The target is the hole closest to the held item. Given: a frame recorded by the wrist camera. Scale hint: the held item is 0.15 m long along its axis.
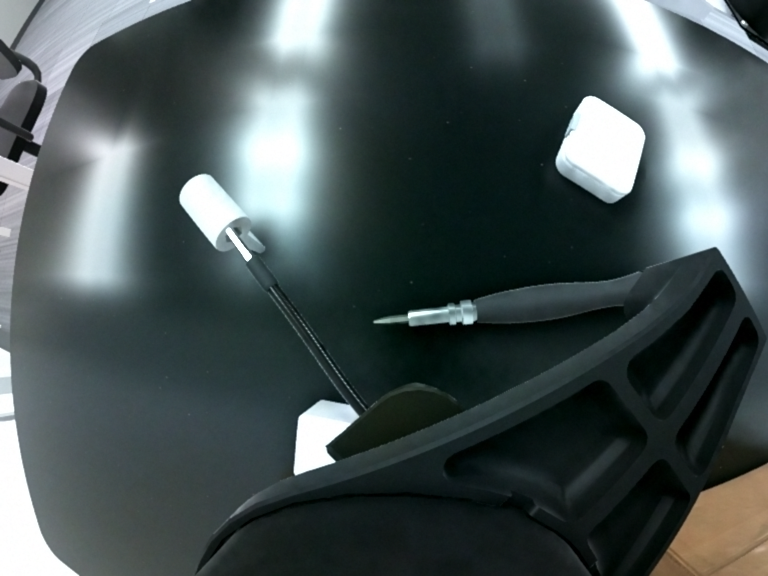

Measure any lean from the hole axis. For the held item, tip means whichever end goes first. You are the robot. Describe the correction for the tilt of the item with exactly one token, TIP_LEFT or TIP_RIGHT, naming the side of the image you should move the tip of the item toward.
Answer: TIP_LEFT

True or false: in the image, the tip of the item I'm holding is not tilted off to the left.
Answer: True

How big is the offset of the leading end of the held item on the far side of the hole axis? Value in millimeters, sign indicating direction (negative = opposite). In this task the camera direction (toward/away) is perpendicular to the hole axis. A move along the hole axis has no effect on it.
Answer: -8

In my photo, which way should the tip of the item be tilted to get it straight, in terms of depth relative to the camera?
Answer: Toward the camera
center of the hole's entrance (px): (233, 234)
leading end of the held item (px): (228, 228)
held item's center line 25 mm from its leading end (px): (257, 269)
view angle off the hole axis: 59°
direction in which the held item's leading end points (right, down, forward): [-0.66, -0.73, 0.19]
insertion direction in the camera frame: [-0.71, -0.69, 0.14]

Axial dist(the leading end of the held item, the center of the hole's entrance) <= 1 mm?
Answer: yes
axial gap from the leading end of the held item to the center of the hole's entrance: 0 mm
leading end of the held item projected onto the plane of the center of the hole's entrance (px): (227, 228)
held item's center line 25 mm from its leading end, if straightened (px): (261, 266)
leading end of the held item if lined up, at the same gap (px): (234, 235)
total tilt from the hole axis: 5°
